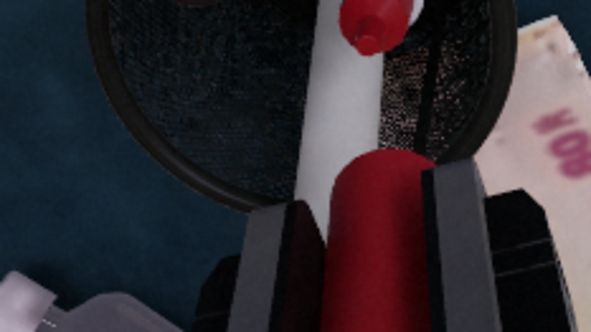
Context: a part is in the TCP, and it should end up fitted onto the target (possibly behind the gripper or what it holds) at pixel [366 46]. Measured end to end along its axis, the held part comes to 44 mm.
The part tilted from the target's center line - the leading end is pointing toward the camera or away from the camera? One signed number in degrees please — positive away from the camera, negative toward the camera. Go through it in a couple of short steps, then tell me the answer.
Leading end at (391, 201)
20 mm back along its center line: (387, 282)
If it were straight, that would be at (374, 284)
The difference has a component of 5.1 px toward the camera
At about 6.44 px/mm, that's 5.1 / 6.44 = 0.8 mm
Its tail end leans asin(0.8 / 20) = 2° that way, so its leading end points away from the camera
Final answer: 2

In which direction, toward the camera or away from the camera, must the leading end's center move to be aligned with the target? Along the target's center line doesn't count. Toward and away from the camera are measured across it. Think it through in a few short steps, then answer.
Leading end at (391, 201), target at (366, 46)
Gap along the axis ≈ 34.6 mm
Pushed straight on, it lands at (415, 94)
Its miss has a component of 33.4 px away from the camera
Scale that way ≈ 5.33 px/mm
Offset = 33.4 / 5.33 = 6.3 mm
Final answer: toward

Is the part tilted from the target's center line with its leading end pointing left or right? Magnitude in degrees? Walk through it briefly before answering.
Leading end at (391, 201)
20 mm back along its center line: (387, 282)
If it were straight, that would be at (374, 284)
The difference has a component of 12.3 px right
At about 7.9 px/mm, that's 12.3 / 7.9 = 1.6 mm
Its tail end leans asin(1.6 / 20) = 5° that way, so its leading end points left
Final answer: 5° left
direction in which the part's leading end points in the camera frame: [0.09, -0.39, 0.92]
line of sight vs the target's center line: 25°
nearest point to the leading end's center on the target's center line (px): (334, 146)
